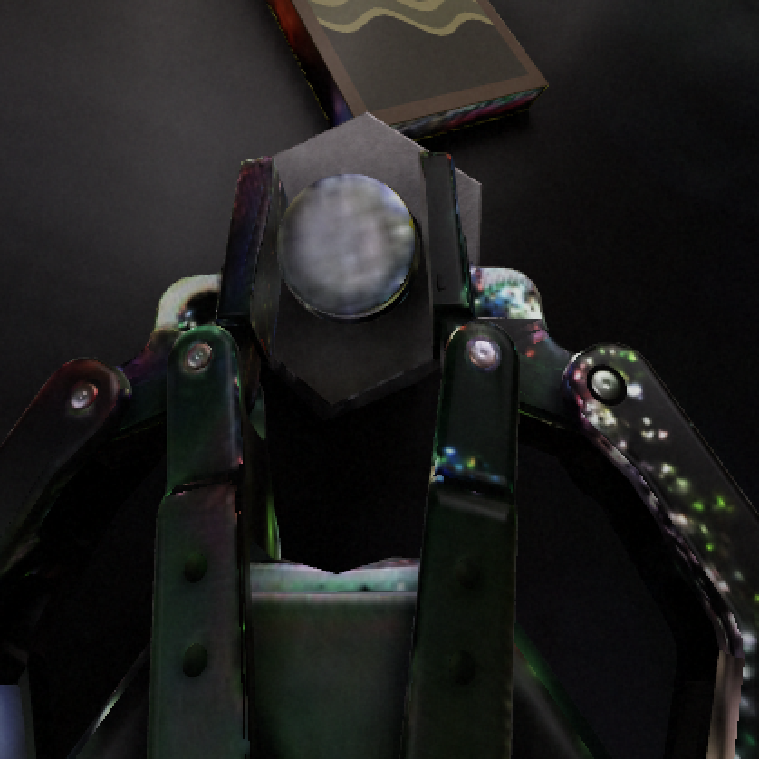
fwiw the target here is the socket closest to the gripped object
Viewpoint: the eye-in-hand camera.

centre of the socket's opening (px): (350,246)
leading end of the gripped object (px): (352,252)
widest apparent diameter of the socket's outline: 148 px
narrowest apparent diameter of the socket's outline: 140 px
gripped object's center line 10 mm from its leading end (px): (348,246)
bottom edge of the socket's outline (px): (349,323)
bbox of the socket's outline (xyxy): [280, 176, 422, 323]
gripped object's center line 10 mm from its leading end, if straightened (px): (344,245)
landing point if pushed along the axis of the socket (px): (354,254)
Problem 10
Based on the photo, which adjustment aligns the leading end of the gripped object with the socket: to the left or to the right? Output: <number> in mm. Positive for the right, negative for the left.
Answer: -1
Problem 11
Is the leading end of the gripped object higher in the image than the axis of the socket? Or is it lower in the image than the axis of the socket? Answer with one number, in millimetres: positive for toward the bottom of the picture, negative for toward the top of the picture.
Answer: 2
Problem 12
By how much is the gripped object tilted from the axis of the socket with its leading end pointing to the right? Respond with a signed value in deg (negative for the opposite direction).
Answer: -5
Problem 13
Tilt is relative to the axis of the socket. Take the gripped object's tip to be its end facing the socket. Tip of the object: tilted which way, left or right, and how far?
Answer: 5° to the left
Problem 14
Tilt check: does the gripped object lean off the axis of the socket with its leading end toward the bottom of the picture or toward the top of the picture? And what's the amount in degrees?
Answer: 2 degrees up
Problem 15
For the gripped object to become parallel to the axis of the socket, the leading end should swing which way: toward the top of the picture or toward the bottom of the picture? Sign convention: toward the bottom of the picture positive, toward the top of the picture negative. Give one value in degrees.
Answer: 2
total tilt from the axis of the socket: 5 degrees
